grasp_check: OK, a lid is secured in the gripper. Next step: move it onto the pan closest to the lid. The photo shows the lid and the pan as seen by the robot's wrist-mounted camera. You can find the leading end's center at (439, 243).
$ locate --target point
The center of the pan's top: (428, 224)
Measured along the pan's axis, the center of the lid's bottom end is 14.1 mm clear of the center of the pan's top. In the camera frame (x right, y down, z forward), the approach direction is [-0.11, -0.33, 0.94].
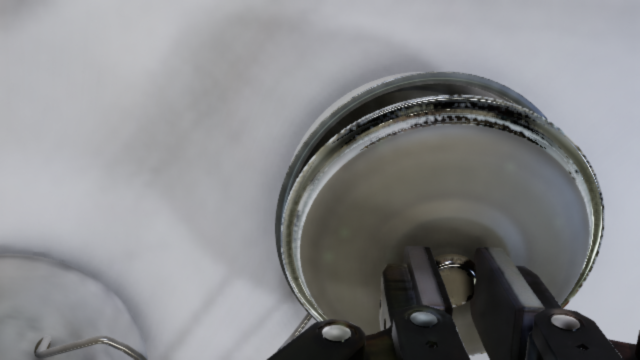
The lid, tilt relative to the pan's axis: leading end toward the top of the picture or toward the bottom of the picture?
up

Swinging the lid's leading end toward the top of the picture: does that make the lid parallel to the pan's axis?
no

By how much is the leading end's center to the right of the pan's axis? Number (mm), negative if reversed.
-1

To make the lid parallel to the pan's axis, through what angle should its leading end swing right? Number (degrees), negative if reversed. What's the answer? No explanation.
-7.3

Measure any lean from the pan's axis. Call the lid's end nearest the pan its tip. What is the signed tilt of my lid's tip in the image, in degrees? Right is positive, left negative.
7.3°

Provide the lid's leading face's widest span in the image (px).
325 px

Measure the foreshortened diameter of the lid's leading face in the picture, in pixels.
261 px

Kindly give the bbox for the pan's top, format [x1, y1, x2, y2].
[275, 71, 574, 354]

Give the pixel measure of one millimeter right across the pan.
3.0

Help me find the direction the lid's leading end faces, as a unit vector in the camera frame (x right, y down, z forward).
[0.02, -0.49, 0.87]

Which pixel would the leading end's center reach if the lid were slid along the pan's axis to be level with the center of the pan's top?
(426, 224)
